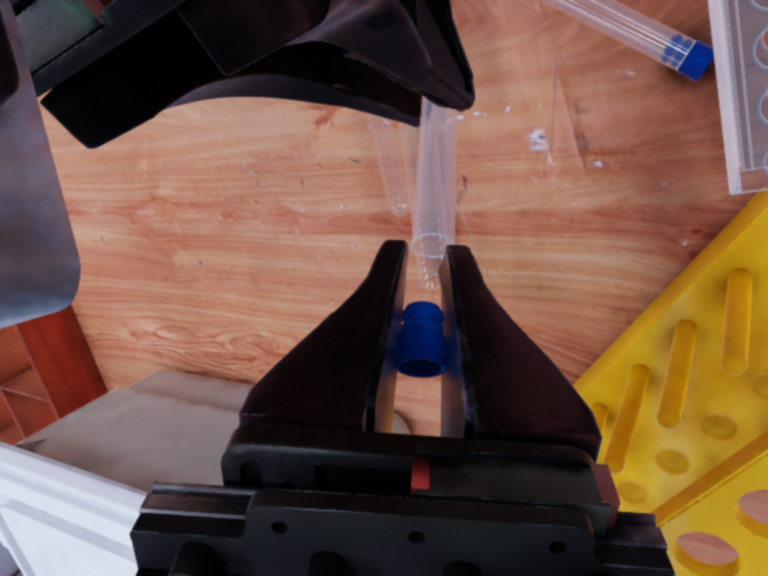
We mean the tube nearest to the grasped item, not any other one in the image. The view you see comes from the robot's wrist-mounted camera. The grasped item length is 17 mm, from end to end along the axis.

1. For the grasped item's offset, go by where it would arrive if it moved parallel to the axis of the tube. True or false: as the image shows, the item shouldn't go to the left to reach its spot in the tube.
True

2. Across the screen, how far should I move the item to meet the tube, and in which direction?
2.0 mm to the right

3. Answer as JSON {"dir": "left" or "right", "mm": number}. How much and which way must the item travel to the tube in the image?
{"dir": "right", "mm": 2.0}
